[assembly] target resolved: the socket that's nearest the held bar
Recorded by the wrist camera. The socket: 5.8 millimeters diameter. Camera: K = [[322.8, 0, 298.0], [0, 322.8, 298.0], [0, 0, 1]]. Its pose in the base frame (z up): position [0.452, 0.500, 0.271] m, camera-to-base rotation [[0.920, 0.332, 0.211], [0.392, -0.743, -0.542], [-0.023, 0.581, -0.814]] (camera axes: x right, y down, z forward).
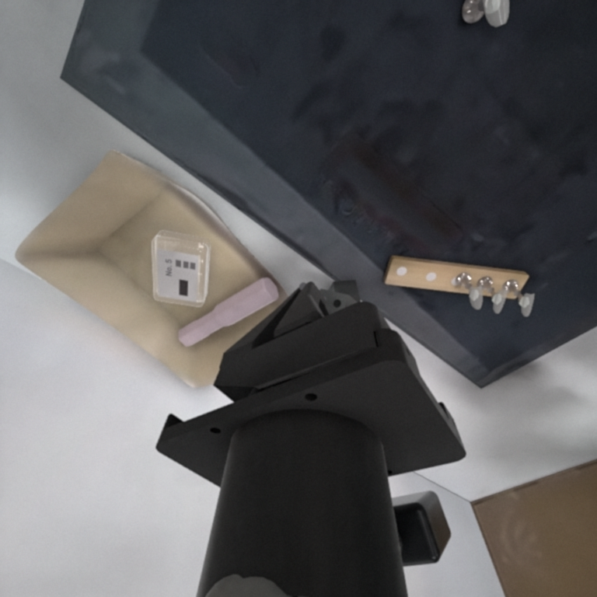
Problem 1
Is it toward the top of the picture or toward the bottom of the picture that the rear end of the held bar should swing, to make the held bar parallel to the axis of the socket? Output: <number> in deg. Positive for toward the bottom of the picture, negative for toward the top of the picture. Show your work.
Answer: Leading end at [322, 299]
20 mm back along its center line: [307, 289]
If it were straight, that would be at [310, 291]
The difference has a component of 2.2 px toward the top of the picture
At about 1.56 px/mm, that's 2.2 / 1.56 = 1.4 mm
Its rear end leans asin(1.4 / 20) = 4° that way, so its leading end points toward the bottom of the picture
So: 4
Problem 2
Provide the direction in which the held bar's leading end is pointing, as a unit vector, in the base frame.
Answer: [0.74, -0.46, -0.48]
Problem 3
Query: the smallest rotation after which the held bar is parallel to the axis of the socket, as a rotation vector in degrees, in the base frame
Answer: [2, 6, -3]
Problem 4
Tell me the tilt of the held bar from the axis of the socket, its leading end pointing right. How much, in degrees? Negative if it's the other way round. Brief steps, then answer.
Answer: Leading end at [322, 299]
20 mm back along its center line: [307, 289]
If it were straight, that would be at [310, 291]
The difference has a component of 2.8 px left
At about 1.51 px/mm, that's 2.8 / 1.51 = 1.9 mm
Its rear end leans asin(1.9 / 20) = 5° that way, so its leading end points right
So: 5
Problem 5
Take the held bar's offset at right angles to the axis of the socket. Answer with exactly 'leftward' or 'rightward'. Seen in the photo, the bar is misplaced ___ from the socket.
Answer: leftward
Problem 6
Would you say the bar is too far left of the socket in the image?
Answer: Yes
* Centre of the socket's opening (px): [337, 303]
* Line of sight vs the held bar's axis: 33 deg
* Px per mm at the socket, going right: 1.4
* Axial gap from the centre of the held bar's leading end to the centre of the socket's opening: 10.3 mm
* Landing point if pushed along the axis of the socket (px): [328, 303]
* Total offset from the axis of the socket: 6.5 mm
